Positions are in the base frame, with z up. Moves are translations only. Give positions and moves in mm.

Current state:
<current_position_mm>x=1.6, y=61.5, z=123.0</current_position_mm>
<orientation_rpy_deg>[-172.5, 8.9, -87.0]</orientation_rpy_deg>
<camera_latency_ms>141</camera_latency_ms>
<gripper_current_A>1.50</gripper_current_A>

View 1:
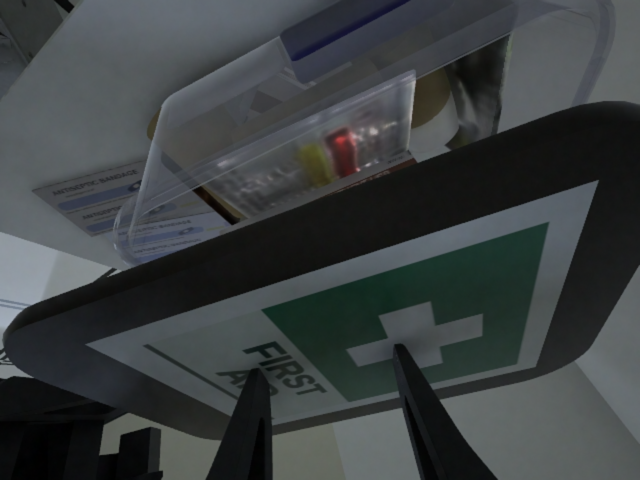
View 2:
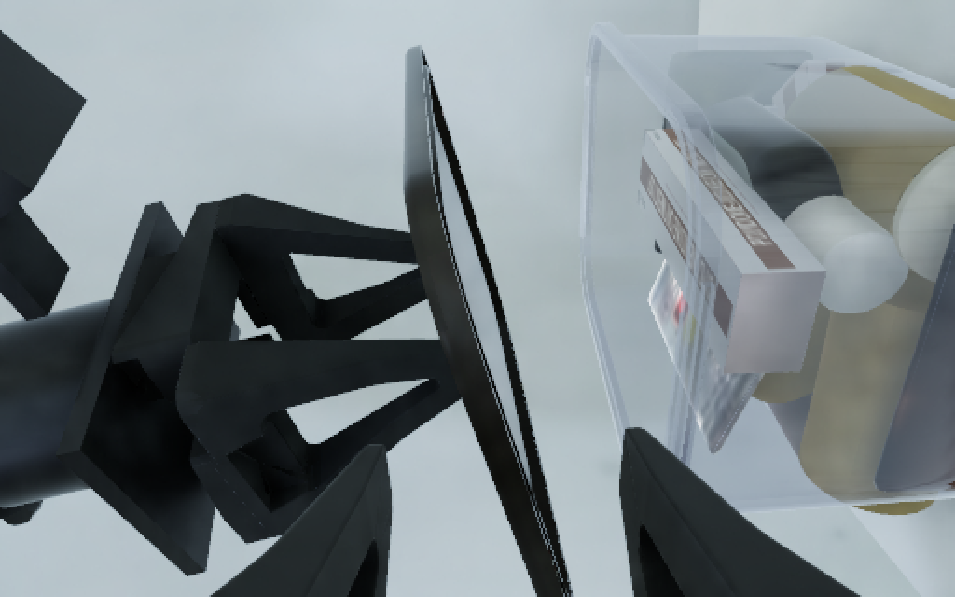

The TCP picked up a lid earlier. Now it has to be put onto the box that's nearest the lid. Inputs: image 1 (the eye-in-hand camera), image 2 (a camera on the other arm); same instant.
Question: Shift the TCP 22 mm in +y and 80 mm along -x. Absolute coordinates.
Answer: x=-78.4, y=83.5, z=123.0
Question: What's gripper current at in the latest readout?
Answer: 1.50 A
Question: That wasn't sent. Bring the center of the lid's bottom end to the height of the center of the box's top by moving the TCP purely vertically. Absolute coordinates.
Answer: x=1.6, y=61.5, z=78.8
